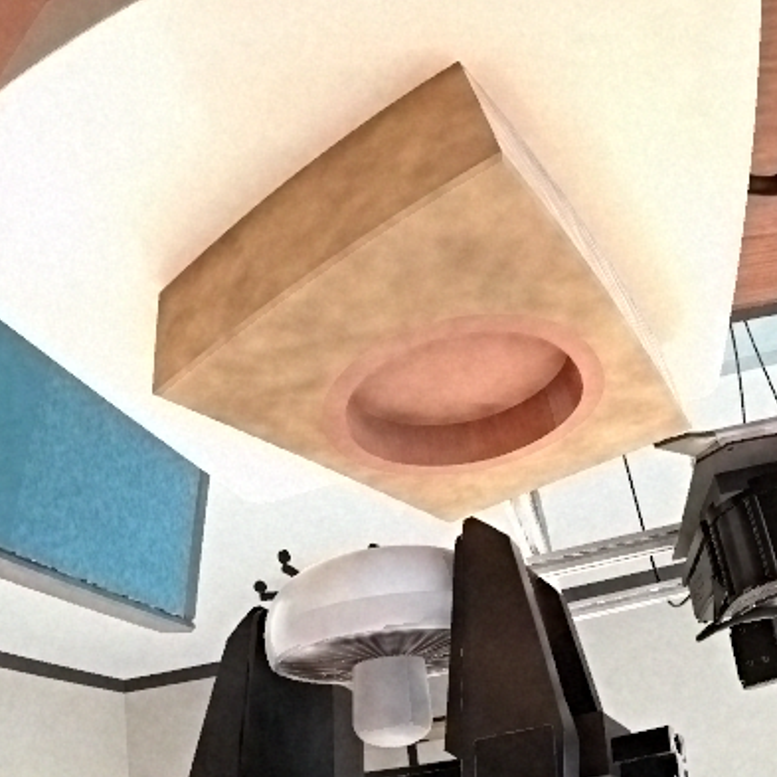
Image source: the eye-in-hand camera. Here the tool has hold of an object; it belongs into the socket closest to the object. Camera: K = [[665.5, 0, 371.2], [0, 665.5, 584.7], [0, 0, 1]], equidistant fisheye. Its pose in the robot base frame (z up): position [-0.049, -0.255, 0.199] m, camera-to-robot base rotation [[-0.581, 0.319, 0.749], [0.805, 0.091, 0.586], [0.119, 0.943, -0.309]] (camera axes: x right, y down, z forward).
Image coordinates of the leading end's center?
(383, 574)

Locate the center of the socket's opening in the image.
(466, 408)

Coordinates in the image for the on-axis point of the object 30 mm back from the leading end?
(402, 728)

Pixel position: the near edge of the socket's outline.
(463, 333)

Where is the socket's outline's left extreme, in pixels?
(346, 429)

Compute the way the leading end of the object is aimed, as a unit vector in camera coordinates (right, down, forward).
[-0.11, -0.94, 0.33]

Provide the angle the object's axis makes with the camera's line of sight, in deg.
70°

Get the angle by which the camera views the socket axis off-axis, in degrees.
58°

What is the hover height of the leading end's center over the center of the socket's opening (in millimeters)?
28 mm

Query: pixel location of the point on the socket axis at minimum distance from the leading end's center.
(493, 540)

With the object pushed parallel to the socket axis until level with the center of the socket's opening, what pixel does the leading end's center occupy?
(366, 448)

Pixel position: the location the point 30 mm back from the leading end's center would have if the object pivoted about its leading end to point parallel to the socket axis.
(403, 728)

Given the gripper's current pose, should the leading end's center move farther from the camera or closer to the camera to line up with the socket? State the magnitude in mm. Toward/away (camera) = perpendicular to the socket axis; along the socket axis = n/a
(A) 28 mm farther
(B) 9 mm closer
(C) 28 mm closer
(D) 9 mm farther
B

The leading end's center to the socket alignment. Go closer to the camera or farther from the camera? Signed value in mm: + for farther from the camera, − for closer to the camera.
-9

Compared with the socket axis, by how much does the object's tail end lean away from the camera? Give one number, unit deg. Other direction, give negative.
-1

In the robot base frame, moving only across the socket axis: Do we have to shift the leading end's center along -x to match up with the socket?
yes

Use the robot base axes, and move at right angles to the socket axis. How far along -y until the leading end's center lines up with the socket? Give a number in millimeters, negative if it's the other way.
-9

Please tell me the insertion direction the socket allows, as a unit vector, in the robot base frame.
[0.00, 0.00, -1.00]

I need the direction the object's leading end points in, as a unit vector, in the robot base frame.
[0.01, 0.02, -1.00]
